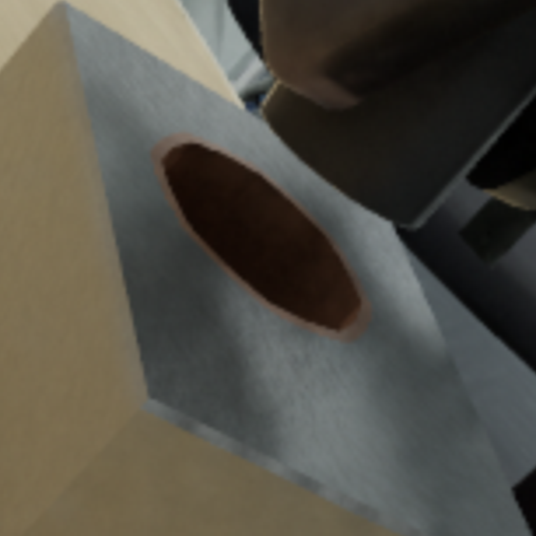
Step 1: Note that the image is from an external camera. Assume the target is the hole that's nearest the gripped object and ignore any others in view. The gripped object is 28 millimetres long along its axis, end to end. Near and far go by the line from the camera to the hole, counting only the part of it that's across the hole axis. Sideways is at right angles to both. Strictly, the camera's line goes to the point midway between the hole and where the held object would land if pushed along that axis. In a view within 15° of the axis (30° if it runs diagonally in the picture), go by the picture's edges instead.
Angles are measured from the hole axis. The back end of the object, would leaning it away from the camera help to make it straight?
No
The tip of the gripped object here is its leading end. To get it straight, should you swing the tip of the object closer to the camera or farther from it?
farther
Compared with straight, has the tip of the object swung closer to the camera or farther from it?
closer
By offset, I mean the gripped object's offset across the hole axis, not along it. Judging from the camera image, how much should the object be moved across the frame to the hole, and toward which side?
0.9 mm toward the left
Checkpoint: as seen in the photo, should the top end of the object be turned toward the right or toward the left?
right
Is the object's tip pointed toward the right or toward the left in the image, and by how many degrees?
Toward the right, 5°
